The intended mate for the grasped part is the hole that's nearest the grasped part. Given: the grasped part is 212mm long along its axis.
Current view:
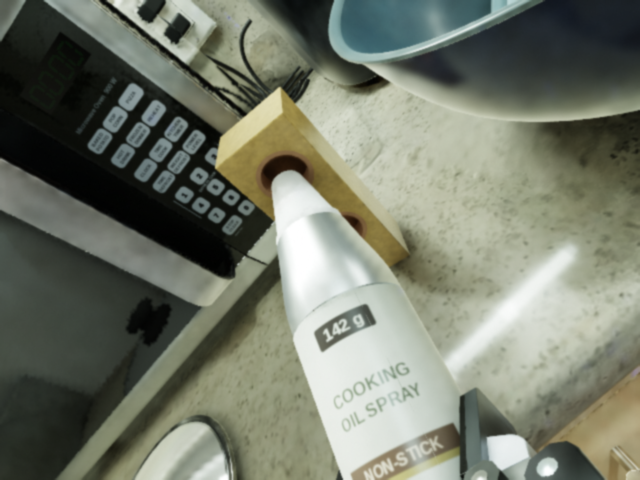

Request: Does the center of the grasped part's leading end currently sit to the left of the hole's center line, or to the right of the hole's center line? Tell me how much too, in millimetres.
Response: 0.1 mm right
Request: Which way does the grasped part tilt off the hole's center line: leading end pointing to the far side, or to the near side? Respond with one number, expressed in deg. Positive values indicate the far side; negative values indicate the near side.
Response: -14
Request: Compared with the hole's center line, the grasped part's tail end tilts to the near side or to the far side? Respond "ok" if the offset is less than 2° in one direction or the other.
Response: far side
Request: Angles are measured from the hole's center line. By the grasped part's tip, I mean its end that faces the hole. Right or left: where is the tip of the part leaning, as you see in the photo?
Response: left
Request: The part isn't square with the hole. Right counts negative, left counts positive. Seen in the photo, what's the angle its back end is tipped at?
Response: -15°
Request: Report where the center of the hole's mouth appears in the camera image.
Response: (285, 176)
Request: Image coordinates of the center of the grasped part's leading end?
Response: (285, 179)
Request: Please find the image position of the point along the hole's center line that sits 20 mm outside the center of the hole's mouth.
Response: (286, 195)
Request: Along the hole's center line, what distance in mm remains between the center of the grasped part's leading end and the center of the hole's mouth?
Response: 3.2 mm
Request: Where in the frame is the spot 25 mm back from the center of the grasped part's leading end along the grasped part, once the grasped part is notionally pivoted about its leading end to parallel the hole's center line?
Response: (287, 205)
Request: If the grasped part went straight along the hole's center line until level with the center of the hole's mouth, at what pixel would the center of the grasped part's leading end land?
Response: (285, 177)
